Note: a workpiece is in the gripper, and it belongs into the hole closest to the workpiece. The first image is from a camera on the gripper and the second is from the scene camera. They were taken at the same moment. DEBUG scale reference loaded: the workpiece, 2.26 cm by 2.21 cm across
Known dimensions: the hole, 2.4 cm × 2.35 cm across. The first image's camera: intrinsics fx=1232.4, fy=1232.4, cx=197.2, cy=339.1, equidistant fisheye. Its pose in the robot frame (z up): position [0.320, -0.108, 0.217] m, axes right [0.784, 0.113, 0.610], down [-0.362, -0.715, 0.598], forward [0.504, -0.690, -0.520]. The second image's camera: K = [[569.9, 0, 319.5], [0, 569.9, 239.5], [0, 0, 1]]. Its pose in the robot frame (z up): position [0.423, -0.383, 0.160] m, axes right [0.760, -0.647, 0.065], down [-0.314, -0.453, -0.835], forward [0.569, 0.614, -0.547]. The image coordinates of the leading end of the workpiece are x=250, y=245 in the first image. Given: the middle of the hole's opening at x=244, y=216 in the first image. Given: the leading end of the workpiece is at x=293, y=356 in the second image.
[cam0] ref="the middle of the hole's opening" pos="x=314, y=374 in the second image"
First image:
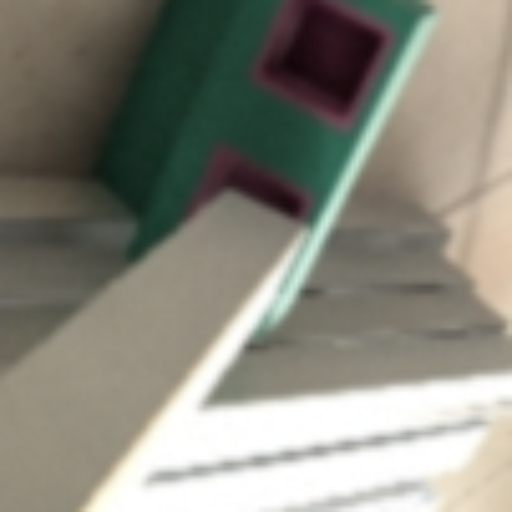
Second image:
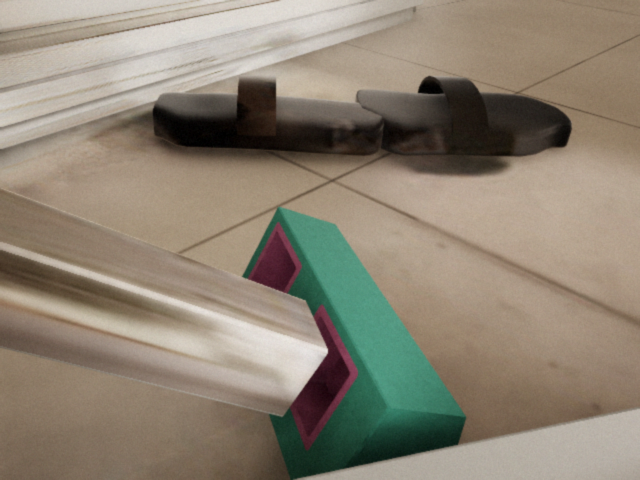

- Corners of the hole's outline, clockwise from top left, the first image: x=223, y=155, x=304, y=200, x=266, y=277, x=187, y=232
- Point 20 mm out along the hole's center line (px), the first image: x=217, y=235
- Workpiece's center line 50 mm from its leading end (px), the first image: x=199, y=301
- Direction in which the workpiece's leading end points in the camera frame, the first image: [0.25, -0.31, 0.92]
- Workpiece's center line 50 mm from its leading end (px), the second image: x=106, y=298
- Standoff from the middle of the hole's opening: 10.8 mm
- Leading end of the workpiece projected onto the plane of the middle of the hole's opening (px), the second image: x=327, y=362
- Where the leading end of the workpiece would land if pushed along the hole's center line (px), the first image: x=263, y=234
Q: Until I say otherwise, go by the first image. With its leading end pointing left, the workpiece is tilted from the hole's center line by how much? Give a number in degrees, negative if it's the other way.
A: +7
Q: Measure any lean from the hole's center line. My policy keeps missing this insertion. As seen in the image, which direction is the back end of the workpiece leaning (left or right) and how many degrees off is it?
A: Right, 7 degrees
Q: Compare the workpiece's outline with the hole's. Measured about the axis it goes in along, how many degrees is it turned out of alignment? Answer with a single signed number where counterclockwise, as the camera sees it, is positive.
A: +2 degrees
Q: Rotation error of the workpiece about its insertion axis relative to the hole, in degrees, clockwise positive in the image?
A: -2
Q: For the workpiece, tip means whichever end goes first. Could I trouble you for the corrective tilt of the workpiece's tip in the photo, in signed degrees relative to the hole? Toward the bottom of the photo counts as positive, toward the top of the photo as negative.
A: -2°
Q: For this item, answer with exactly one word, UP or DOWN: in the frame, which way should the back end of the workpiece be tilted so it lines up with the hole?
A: DOWN
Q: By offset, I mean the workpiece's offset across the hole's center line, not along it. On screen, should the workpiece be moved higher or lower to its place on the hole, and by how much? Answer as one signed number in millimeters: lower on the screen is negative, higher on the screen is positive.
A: +4.3 mm
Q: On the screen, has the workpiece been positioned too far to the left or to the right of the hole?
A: It has been positioned too far to the right.
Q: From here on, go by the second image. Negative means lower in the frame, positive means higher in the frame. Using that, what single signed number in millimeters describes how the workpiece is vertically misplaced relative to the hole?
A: +3.9 mm
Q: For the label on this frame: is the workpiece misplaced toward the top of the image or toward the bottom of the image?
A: Top
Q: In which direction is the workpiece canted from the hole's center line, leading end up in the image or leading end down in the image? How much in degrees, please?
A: Down, 7°
